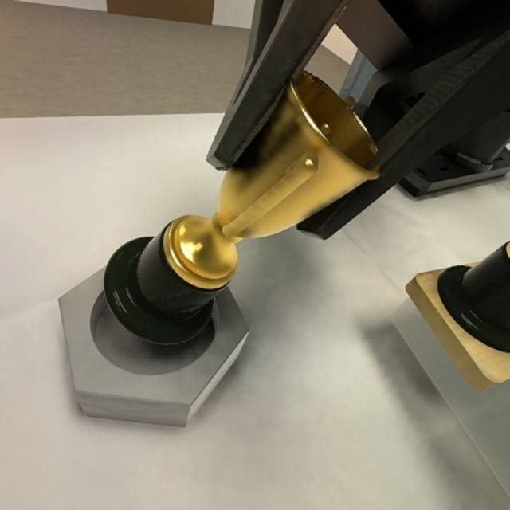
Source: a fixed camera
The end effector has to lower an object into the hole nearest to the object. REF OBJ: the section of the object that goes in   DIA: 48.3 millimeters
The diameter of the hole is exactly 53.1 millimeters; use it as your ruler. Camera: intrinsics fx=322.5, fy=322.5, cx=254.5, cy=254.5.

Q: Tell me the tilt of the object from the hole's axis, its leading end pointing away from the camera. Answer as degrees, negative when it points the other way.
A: 8
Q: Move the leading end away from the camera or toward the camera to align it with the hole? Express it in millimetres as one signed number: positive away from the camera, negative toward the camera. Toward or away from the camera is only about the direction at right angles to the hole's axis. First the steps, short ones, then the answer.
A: Leading end at [163, 287], hole at [158, 313]
Gap along the axis ≈ 11.5 mm
Pushed straight in, it lands at [163, 302]
Its miss has a component of 11.6 px away from the camera
Scale that way ≈ 1.97 px/mm
Offset = 11.6 / 1.97 = 5.9 mm
Answer: -5.9
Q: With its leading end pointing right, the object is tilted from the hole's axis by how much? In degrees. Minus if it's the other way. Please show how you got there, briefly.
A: Leading end at [163, 287]
50 mm back along its center line: [230, 224]
If it were straight, that would be at [167, 194]
The difference has a component of 63.2 px right
At about 3.21 px/mm, that's 63.2 / 3.21 = 19.7 mm
Its tail end leans asin(19.7 / 50) = 23° that way, so its leading end points left
Answer: -23
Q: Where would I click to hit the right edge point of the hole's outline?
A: [218, 312]
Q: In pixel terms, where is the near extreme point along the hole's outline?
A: [155, 374]
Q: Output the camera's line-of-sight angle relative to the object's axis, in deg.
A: 35 deg
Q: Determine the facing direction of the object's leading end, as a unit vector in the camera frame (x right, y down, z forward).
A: [-0.61, 0.47, 0.64]
